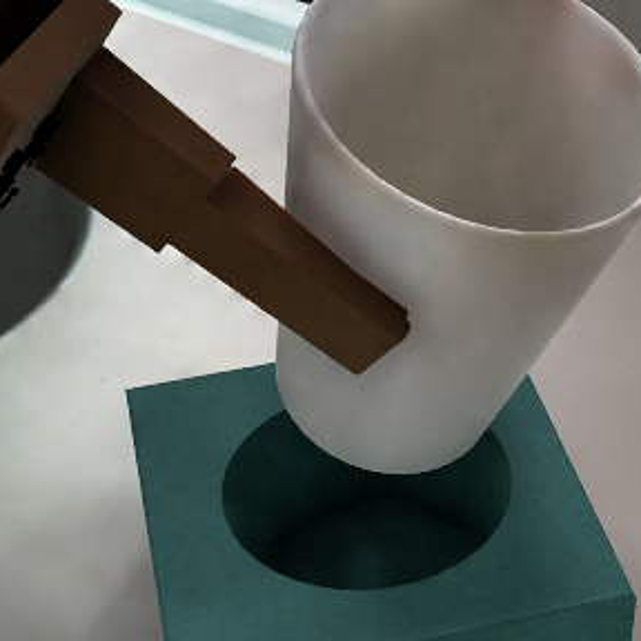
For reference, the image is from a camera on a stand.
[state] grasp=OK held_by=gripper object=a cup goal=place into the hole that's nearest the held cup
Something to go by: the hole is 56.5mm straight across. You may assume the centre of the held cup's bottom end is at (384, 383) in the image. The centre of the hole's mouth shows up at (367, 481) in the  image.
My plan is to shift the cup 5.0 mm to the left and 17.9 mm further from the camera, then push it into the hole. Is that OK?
No. That move goes the wrong way. Tilt the cup's rear end 15° to the left and 14° further from the camera, pivoting on its lower end. Move the cup 5.0 mm to the left and 17.9 mm nearer to the camera. Then slide it straight in.
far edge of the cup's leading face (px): (383, 297)
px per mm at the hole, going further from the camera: 3.6
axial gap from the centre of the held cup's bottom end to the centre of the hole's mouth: 9.5 mm
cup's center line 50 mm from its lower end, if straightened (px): (368, 159)
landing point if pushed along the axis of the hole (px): (387, 418)
